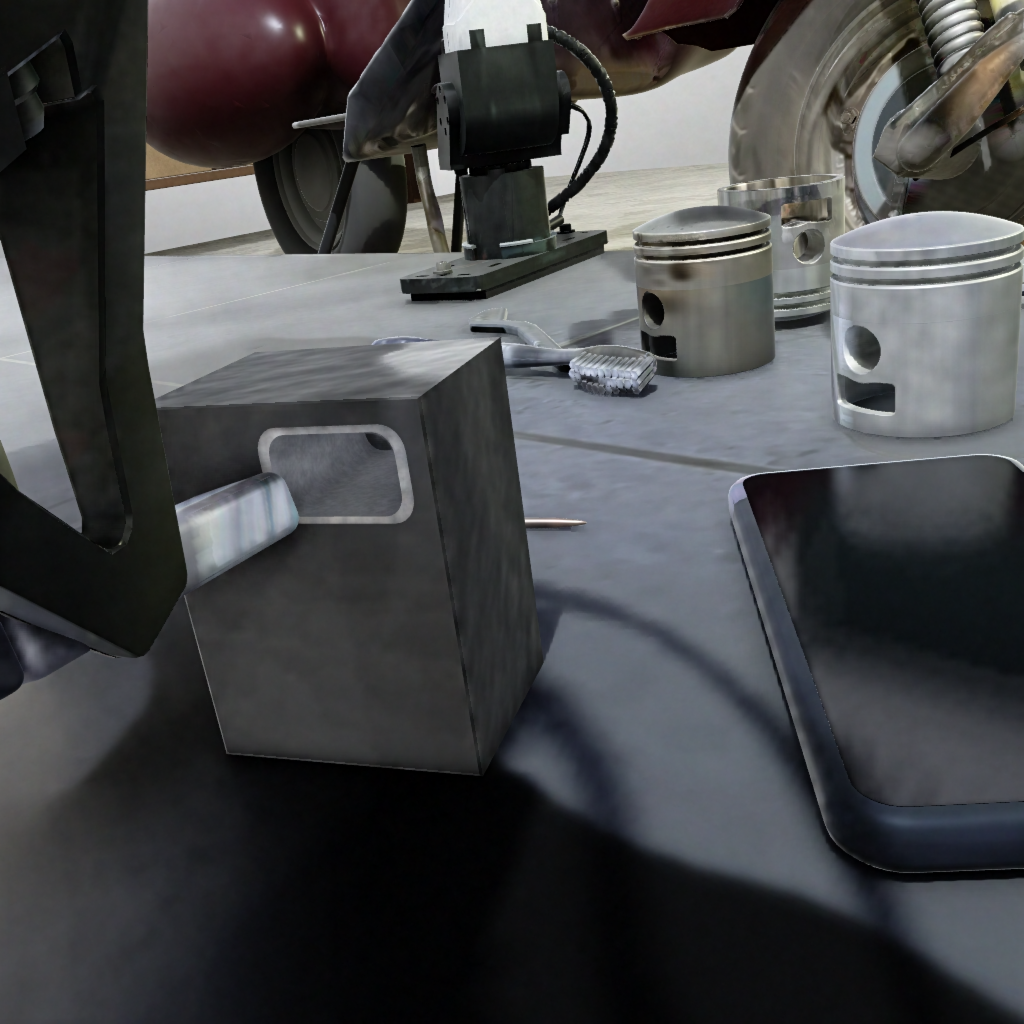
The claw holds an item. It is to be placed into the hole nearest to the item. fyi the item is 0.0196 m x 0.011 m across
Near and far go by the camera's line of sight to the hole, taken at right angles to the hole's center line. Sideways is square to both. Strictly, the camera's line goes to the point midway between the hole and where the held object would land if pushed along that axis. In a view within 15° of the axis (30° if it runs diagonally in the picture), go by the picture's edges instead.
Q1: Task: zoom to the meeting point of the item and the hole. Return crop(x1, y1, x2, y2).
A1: crop(0, 210, 620, 830)
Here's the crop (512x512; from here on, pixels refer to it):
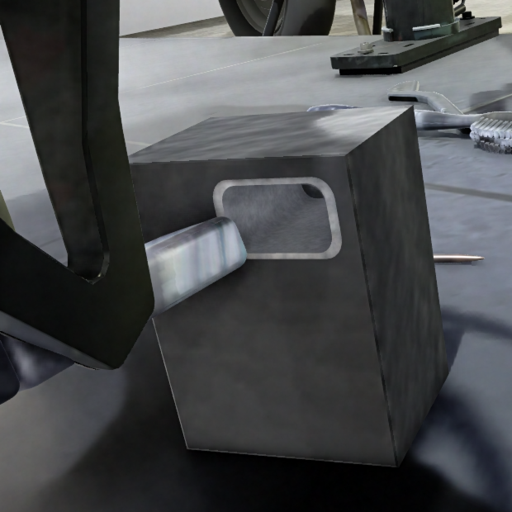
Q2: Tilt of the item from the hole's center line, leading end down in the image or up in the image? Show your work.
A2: Leading end at (207, 247)
50 mm back along its center line: (30, 338)
If it were straight, that would be at (38, 370)
The difference has a component of 30.2 px up in the image
At about 6.64 px/mm, that's 30.2 / 6.64 = 4.5 mm
Its back end leans asin(4.5 / 50) = 5° that way, so its leading end points down in the image
Answer: Down
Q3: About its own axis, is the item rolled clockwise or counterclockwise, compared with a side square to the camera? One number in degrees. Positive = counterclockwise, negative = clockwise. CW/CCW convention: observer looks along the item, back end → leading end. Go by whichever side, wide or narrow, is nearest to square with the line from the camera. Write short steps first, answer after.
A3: Across its leading end, its midline runs from (198, 224) to (217, 270)
Square to the camera, that would run from (196, 225) to (219, 269)
So it's rolled about 7° clockwise
Answer: -7
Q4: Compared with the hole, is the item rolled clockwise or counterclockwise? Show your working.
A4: Across its leading end, its midline runs from (198, 224) to (217, 270)
Matched to the hole, that would run from (203, 223) to (211, 271)
So it's rolled about 15° counterclockwise
Answer: Counterclockwise
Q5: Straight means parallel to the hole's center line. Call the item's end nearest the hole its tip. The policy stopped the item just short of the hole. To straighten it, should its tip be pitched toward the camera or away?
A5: Its tip should be pitched toward the camera.
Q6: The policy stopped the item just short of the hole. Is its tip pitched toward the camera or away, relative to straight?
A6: Its tip is pitched away from the camera.
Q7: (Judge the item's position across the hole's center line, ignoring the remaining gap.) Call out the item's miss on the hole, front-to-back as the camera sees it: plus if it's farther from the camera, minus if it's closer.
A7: +15.3 mm
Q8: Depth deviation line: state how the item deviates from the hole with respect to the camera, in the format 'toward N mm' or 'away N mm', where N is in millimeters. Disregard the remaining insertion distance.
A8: away 15.3 mm
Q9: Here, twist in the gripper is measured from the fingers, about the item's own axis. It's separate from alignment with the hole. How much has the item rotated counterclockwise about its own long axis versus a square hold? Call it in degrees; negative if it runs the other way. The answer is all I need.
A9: 14
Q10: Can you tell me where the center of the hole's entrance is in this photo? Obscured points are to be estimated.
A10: (276, 219)
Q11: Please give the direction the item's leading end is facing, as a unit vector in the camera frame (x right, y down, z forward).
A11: [0.31, -0.28, 0.91]
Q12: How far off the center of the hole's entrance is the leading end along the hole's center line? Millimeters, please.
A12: 3.6 mm
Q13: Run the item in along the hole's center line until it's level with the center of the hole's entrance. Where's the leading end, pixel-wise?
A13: (216, 241)
